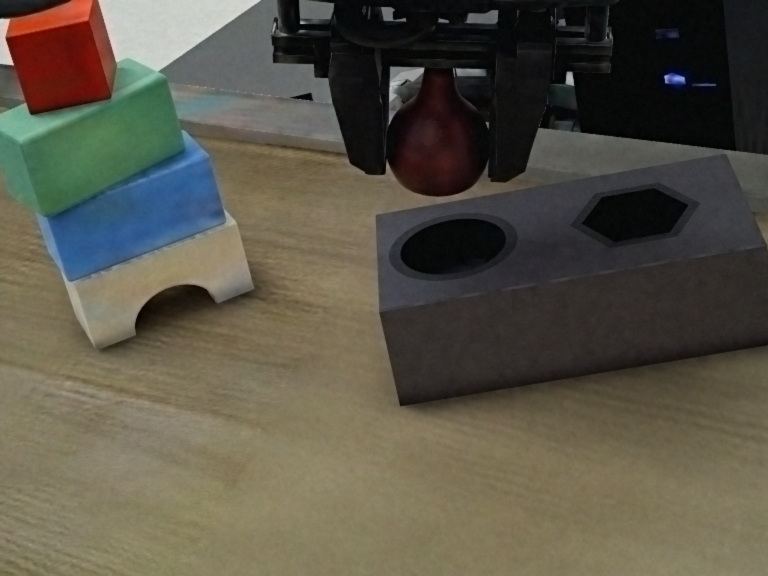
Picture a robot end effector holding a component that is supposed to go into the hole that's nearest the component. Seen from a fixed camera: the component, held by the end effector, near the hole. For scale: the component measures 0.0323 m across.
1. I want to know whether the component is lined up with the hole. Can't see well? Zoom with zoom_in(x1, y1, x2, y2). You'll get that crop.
zoom_in(240, 0, 620, 380)
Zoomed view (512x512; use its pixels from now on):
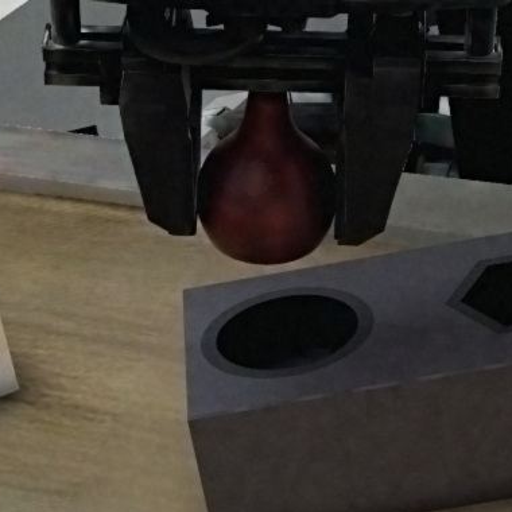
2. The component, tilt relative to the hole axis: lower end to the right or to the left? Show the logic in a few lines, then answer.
Lower end at [266, 227]
30 mm back along its center line: [267, 120]
If it were straight, that would be at [243, 110]
The difference has a component of 21.2 px to the right
At about 4.46 px/mm, that's 21.2 / 4.46 = 4.8 mm
Its rear end leans asin(4.8 / 30) = 9° that way, so its lower end points to the left
Answer: left
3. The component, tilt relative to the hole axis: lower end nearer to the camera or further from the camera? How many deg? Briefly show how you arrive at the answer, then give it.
If it were straight, the component would be seen about 63° from end-on
It's seen about 52° from end-on
Its rear end leans 63 - 52 = 11° nearer to the camera, so its lower end points further from the camera
Answer: further, 11°
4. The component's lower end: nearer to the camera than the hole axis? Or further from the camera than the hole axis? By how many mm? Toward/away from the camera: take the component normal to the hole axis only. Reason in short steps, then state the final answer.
Lower end at [266, 227], hole at [286, 331]
Gap along the axis ≈ 29.9 mm
Pushed straight in, it lands at [287, 337]
Its miss has a component of 6.3 px nearer to the camera
Scale that way ≈ 2.07 px/mm
Offset = 6.3 / 2.07 = 3.0 mm
Answer: nearer, 3.0 mm
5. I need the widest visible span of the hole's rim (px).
144 px
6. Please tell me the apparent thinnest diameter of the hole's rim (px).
71 px
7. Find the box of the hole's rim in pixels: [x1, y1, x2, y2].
[216, 294, 358, 369]
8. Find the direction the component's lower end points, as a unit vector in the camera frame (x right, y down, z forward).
[0.01, 0.75, 0.66]
